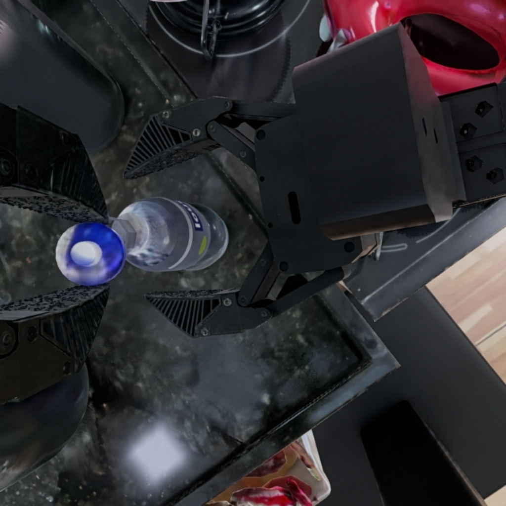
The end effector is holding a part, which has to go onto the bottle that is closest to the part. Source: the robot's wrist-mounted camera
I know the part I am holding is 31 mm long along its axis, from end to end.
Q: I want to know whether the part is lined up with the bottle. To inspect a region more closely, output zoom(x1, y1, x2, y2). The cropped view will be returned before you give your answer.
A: zoom(10, 140, 210, 340)
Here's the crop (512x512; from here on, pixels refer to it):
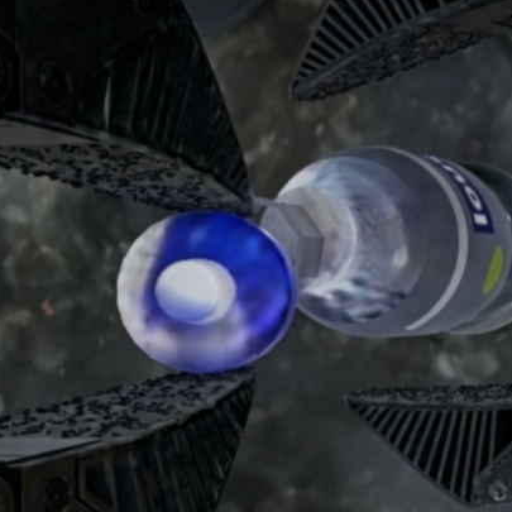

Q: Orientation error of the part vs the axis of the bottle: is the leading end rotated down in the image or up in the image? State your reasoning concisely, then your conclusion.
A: Leading end at [217, 292]
30 mm back along its center line: [188, 290]
If it were straight, that would be at [129, 296]
The difference has a component of 5.6 px up in the image
At about 6.01 px/mm, that's 5.6 / 6.01 = 0.9 mm
Its tail end leans asin(0.9 / 30) = 2° that way, so its leading end points down in the image
=> down

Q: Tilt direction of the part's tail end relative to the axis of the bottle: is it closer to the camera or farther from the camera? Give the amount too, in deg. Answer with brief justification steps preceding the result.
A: If it were straight, the part would be seen about 27° from end-on
It's seen about 9° from end-on
Its tail end leans 27 - 9 = 18° closer to the camera, so its leading end points farther from the camera
=> closer, 18 deg

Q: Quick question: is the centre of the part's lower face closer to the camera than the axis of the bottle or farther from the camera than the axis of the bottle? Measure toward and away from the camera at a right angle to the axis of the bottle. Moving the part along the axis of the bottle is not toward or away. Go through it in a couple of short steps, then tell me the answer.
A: Leading end at [217, 292], bottle at [253, 248]
Gap along the axis ≈ 32.7 mm
Pushed straight on, it lands at [288, 288]
Its miss has a component of 34.5 px closer to the camera
Scale that way ≈ 4.25 px/mm
Offset = 34.5 / 4.25 = 8.1 mm
=> closer

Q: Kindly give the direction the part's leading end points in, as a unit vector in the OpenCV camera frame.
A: [-0.21, 0.01, 0.98]
